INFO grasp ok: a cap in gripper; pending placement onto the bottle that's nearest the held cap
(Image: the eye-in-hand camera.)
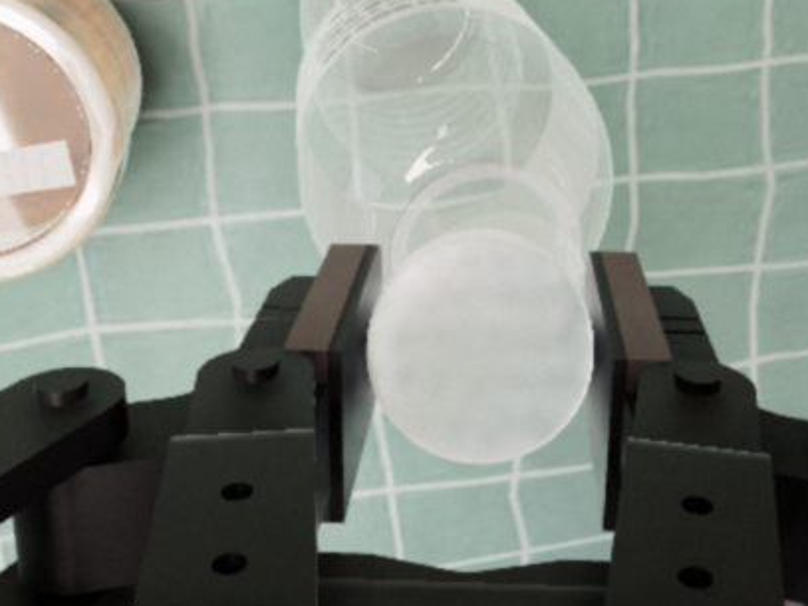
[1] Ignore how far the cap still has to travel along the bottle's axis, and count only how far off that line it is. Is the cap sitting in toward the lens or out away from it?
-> out
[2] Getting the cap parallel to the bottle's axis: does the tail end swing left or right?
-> Right
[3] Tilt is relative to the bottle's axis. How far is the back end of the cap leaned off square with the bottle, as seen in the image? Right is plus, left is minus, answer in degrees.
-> -3°
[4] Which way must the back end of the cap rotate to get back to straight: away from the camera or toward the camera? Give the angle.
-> Away from the camera, 20°
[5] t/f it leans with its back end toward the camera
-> true
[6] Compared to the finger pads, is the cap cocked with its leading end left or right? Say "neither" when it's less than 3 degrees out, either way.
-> neither
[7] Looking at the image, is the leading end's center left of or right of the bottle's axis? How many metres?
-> Left, 0.005 m
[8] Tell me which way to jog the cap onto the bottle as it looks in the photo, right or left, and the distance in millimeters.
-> Right, 5 millimeters
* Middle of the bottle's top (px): (501, 292)
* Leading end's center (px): (480, 334)
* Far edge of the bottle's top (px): (525, 364)
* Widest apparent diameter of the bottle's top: 176 px
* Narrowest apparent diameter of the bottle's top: 155 px
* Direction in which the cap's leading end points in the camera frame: [0.00, -0.03, 1.00]
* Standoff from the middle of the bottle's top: 0.008 m
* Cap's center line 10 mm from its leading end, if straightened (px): (492, 369)
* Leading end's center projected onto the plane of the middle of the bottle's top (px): (472, 308)
